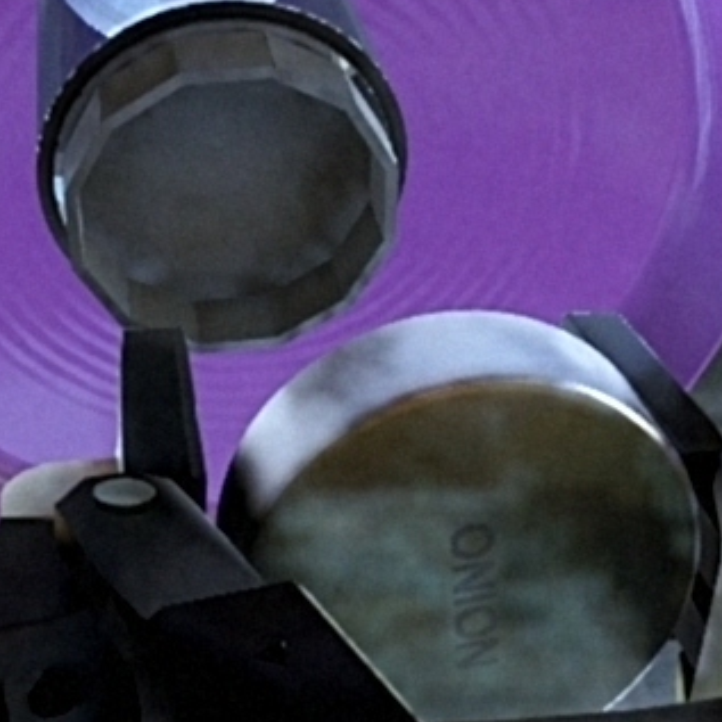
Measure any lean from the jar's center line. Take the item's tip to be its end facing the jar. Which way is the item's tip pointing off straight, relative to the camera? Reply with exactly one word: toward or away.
away

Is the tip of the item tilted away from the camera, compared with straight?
Yes

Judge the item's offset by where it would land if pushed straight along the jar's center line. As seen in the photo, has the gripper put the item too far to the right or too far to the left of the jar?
It has put it too far to the right.

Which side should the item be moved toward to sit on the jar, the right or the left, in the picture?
left

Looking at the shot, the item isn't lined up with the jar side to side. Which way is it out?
Right

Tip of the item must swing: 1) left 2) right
2

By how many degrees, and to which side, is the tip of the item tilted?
3° to the left

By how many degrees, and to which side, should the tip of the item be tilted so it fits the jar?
3° to the right

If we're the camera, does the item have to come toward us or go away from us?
toward us

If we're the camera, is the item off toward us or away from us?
away from us

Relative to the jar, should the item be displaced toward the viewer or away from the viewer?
Toward the viewer
